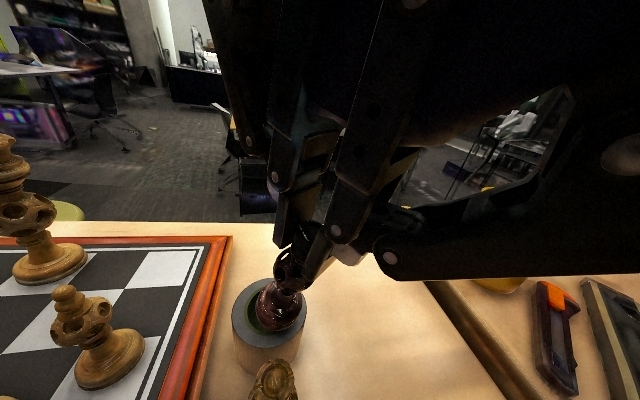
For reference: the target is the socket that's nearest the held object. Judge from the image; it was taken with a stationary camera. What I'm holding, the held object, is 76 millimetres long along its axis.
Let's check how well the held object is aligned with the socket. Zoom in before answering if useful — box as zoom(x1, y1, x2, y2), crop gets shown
zoom(170, 200, 360, 390)
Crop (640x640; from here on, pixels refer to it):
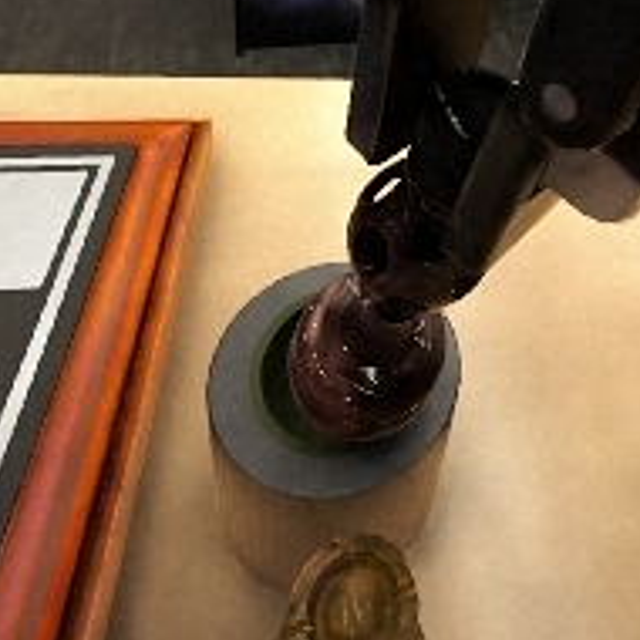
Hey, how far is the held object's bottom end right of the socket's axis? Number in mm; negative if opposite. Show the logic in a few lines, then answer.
Lower end at x=362, y=360, socket at x=339, y=362
Gap along the axis ≈ 5.7 mm
Pushed straight in, it lands at x=361, y=376
Its miss has a component of 22.9 px right
Scale that way ≈ 4.85 px/mm
Offset = 22.9 / 4.85 = 4.7 mm
So: +4.7
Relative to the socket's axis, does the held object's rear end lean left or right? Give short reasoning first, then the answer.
Lower end at x=362, y=360
50 mm back along its center line: x=426, y=214
If it were straight, that would be at x=380, y=183
The difference has a component of 47.0 px right
At about 6.03 px/mm, that's 47.0 / 6.03 = 7.8 mm
Its rear end leans asin(7.8 / 50) = 9° that way, so its lower end points left
So: Right
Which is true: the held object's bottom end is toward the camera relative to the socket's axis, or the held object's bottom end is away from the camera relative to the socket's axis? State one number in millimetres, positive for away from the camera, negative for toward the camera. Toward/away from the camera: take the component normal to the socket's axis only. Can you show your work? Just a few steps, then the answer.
Lower end at x=362, y=360, socket at x=339, y=362
Gap along the axis ≈ 5.7 mm
Pushed straight in, it lands at x=361, y=376
Its miss has a component of 14.4 px toward the camera
Scale that way ≈ 4.62 px/mm
Offset = 14.4 / 4.62 = 3.1 mm
So: -3.1
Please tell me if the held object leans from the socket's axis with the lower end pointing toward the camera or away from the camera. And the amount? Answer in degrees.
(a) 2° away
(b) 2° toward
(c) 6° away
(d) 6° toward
c
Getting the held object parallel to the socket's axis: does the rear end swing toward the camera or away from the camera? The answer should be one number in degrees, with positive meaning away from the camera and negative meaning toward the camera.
+6
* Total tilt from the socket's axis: 11°
